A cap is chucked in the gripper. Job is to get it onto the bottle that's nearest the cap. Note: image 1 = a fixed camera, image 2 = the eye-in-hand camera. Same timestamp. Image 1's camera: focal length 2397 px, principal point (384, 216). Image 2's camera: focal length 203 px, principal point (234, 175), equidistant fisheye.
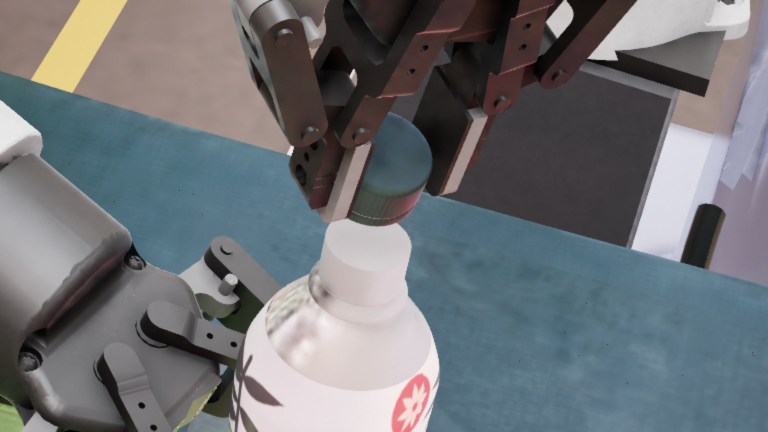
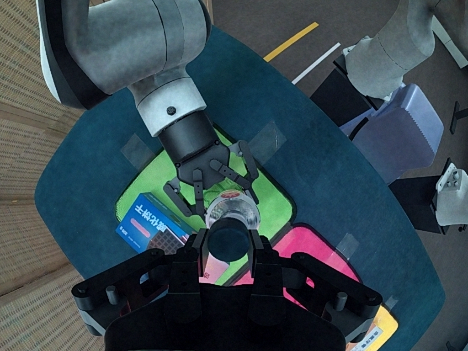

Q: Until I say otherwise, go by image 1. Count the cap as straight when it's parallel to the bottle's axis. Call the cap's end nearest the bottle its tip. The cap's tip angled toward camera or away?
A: away
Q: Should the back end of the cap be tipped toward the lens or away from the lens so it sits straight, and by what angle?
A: Away from the lens, 14°
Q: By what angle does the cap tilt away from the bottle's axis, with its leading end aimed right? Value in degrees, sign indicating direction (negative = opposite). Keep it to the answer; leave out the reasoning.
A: -10
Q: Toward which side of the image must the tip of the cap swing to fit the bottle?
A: Right
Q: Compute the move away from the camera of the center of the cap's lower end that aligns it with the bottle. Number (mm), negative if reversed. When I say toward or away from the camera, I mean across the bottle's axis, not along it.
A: 2.3
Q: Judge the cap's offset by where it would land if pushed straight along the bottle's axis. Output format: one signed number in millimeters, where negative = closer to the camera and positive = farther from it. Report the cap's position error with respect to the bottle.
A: -2.3
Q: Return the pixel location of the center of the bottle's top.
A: (368, 240)
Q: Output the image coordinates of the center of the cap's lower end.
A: (367, 182)
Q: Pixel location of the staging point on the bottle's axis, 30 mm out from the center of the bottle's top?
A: (384, 166)
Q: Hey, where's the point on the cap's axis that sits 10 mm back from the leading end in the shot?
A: (377, 164)
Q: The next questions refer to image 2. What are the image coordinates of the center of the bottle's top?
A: (233, 229)
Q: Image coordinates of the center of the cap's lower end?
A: (228, 234)
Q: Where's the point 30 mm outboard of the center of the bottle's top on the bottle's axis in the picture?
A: (234, 236)
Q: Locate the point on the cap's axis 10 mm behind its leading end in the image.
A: (228, 241)
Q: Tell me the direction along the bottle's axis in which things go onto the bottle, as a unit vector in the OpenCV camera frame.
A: [-0.02, 0.07, 1.00]
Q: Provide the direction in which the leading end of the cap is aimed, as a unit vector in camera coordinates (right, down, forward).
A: [-0.01, -0.24, 0.97]
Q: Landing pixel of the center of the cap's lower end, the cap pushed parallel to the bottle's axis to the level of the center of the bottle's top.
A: (228, 228)
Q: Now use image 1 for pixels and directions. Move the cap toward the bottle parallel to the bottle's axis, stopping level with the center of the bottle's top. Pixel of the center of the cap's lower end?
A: (355, 242)
